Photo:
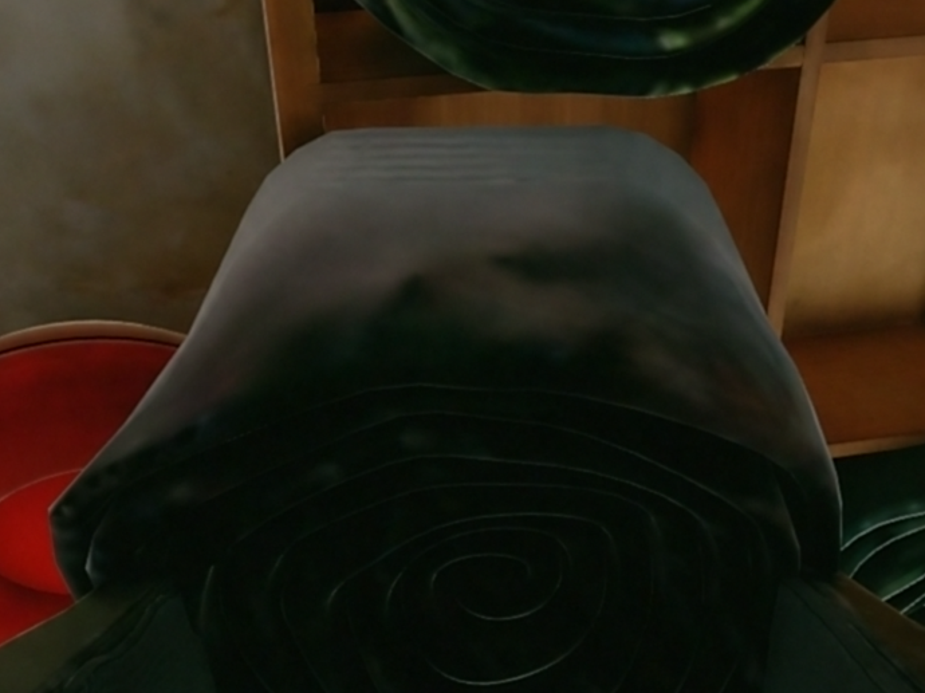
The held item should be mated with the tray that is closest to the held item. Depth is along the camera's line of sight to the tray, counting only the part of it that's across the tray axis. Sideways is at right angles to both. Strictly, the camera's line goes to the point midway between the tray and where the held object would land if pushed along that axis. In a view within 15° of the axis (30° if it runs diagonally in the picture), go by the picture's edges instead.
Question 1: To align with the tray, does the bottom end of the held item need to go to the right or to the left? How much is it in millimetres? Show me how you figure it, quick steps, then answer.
Leading end at (479, 355), tray at (563, 304)
Gap along the axis ≈ 14.5 mm
Pushed straight in, it lands at (464, 316)
Its miss has a component of 95.0 px to the left
Scale that way ≈ 5.5 px/mm
Offset = 95.0 / 5.5 = 17.3 mm
Final answer: Right, 17.3 mm
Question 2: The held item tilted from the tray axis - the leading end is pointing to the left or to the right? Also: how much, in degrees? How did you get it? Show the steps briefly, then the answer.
Leading end at (479, 355)
50 mm back along its center line: (476, 547)
If it were straight, that would be at (551, 540)
The difference has a component of 70.1 px to the left
At about 7.46 px/mm, that's 70.1 / 7.46 = 9.4 mm
Its rear end leans asin(9.4 / 50) = 11° that way, so its leading end points to the right
Final answer: Right, 11°
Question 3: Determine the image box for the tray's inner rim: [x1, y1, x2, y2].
[320, 64, 807, 507]
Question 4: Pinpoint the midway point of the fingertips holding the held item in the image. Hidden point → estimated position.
(485, 520)
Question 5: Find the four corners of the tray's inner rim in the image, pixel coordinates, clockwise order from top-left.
(320, 103), (807, 64), (747, 457), (359, 507)
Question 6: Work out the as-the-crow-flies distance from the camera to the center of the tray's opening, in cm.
20.4 cm
